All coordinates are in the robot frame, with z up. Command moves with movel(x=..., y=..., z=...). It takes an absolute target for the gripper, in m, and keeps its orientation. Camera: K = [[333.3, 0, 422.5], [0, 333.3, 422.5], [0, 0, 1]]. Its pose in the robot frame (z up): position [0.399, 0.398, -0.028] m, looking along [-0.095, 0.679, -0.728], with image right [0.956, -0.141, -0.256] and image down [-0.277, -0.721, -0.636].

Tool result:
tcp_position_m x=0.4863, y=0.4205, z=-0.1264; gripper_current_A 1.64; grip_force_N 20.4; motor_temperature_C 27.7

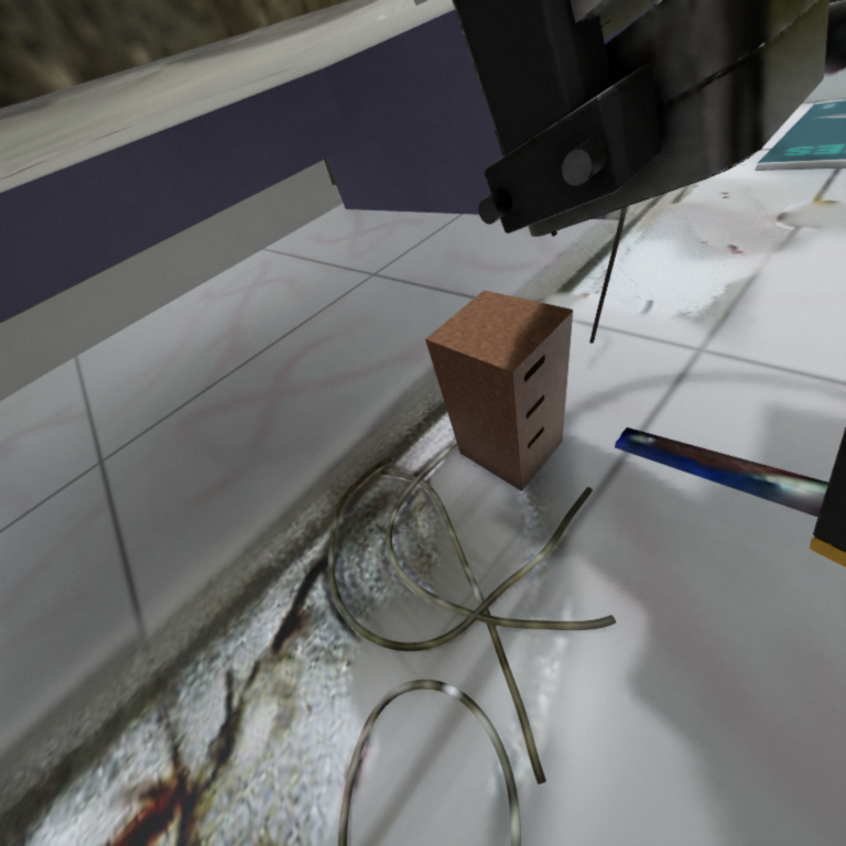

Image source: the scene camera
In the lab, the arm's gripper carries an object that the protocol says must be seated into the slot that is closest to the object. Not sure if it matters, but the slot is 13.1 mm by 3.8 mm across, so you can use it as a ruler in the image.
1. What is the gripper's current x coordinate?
0.4863 m
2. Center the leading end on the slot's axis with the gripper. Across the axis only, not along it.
movel(x=0.4844, y=0.4191, z=-0.1266)
